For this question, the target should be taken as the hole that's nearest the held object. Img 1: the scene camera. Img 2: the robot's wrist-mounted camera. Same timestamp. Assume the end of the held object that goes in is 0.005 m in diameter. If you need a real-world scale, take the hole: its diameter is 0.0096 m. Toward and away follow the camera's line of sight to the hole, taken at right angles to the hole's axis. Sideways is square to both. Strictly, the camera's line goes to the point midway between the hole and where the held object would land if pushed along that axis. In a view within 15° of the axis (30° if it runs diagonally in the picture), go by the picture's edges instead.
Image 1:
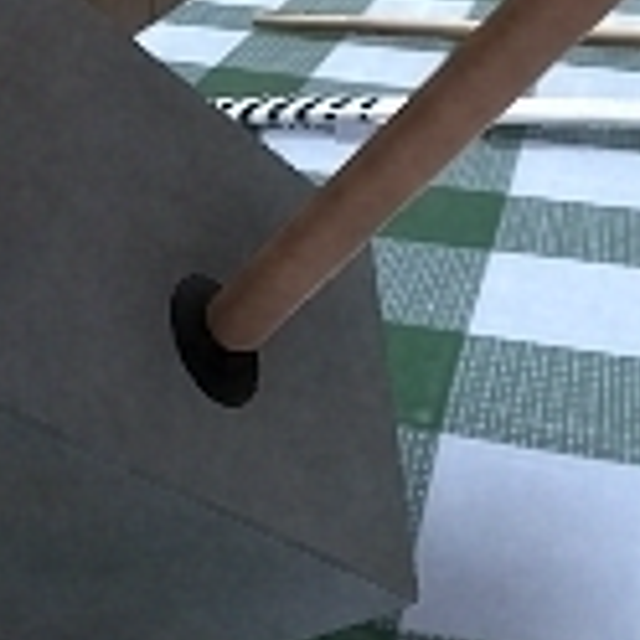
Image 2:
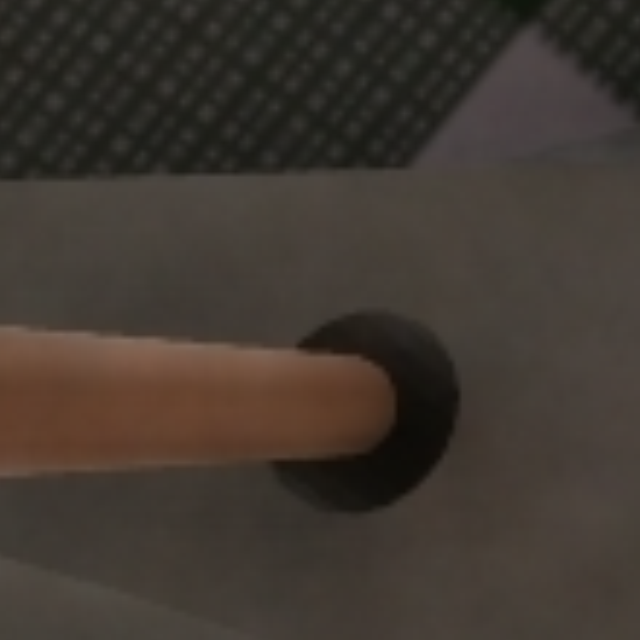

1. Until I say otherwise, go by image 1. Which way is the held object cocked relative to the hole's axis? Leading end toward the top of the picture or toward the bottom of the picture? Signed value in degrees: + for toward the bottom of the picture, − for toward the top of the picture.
+18
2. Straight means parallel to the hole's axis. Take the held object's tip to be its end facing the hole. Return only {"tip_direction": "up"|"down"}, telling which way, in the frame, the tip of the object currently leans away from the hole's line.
{"tip_direction": "down"}
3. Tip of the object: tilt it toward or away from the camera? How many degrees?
Away, 7°
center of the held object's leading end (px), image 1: (222, 334)
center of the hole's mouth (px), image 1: (216, 339)
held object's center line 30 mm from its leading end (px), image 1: (540, 21)
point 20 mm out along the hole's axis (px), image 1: (465, 223)
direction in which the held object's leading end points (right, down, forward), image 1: [-0.68, 0.70, 0.22]
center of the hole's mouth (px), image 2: (359, 411)
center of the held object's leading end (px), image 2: (357, 405)
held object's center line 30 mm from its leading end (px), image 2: (80, 402)
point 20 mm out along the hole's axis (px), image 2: (154, 256)
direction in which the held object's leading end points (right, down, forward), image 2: [0.44, 0.02, 0.90]
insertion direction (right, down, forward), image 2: [0.50, 0.33, 0.80]
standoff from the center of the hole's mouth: 0.8 mm
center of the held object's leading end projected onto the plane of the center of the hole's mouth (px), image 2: (364, 411)
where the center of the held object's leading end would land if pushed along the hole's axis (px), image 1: (213, 338)
